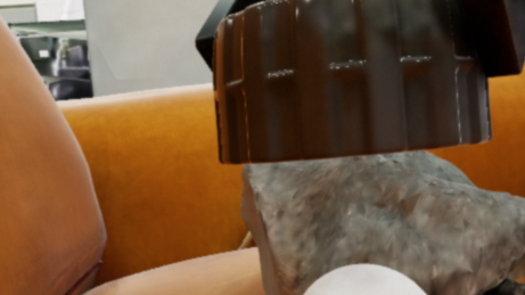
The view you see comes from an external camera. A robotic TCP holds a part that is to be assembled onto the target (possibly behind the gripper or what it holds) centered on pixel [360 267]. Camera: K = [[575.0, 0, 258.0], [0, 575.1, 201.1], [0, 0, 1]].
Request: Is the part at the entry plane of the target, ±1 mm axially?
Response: no
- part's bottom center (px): (350, 154)

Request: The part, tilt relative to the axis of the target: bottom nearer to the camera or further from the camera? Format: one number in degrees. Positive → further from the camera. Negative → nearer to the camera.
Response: -0.7
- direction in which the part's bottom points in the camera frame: [0.09, 0.99, 0.09]

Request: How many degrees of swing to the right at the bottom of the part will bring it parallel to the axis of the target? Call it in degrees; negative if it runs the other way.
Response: -0.3
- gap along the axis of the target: 28 mm
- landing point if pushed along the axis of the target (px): (358, 269)

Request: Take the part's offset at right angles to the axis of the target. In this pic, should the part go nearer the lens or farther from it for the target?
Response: Farther

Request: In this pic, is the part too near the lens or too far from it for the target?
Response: Too near
